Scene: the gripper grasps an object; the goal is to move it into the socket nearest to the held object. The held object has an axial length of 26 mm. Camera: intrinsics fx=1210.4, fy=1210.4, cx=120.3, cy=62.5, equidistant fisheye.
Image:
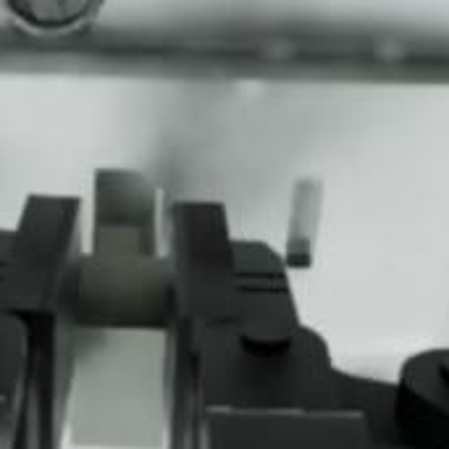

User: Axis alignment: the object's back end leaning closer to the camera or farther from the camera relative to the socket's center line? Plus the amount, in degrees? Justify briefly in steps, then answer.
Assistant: If it were straight, the object would be seen about 35° from end-on
It's seen about 36° from end-on
Its back end leans 36 - 35 = 1° farther from the camera, so its leading end points closer to the camera
Answer: Farther, 1°

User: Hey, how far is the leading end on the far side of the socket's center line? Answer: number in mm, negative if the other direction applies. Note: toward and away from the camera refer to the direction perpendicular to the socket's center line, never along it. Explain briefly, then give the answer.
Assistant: Leading end at (125, 273), socket at (127, 223)
Gap along the axis ≈ 8.5 mm
Pushed straight in, it lands at (124, 241)
Its miss has a component of 18.4 px farther from the camera
Scale that way ≈ 5.52 px/mm
Offset = 18.4 / 5.52 = 3.3 mm
Answer: 3.3

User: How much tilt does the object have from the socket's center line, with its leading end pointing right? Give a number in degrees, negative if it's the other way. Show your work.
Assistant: Leading end at (125, 273)
20 mm back along its center line: (120, 361)
If it were straight, that would be at (128, 357)
The difference has a component of 8.7 px left
At about 7.52 px/mm, that's 8.7 / 7.52 = 1.2 mm
Its back end leans asin(1.2 / 20) = 3° that way, so its leading end points right
Answer: 3

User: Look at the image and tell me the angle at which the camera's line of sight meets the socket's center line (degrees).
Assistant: 32°

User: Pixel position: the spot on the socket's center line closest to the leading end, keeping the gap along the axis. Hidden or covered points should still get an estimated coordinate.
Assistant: (128, 254)

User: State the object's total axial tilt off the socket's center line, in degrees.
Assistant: 4°
